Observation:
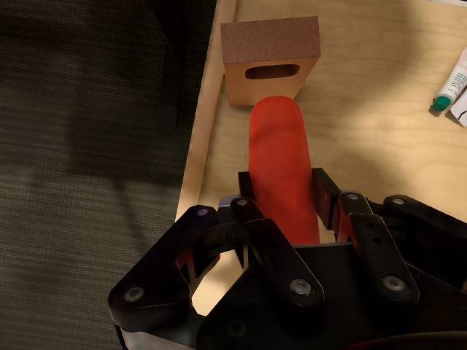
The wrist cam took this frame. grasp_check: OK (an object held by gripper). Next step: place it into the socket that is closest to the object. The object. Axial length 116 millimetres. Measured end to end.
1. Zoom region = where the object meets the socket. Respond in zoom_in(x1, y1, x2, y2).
zoom_in(150, 50, 400, 300)
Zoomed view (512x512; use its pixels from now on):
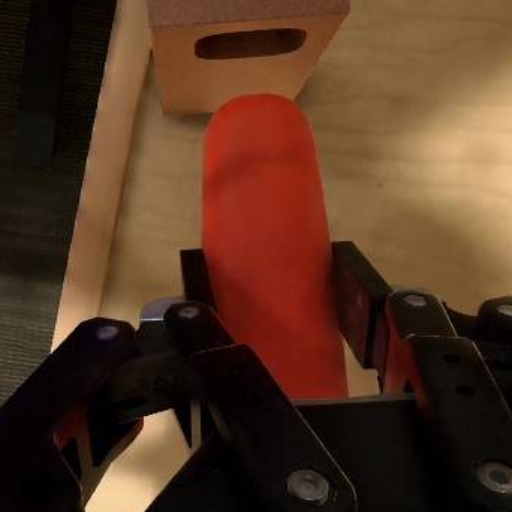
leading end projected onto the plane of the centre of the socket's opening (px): (249, 41)
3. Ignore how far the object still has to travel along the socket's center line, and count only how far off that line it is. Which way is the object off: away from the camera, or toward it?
toward
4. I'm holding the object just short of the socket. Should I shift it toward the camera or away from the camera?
I should shift it away from the camera.
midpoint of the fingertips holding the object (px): (264, 272)
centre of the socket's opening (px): (249, 44)
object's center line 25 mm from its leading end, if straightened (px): (259, 177)
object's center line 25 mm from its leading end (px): (259, 176)
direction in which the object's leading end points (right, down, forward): [-0.06, -1.00, 0.08]
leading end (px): (253, 98)
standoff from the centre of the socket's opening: 18.3 mm
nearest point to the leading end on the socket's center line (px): (253, 101)
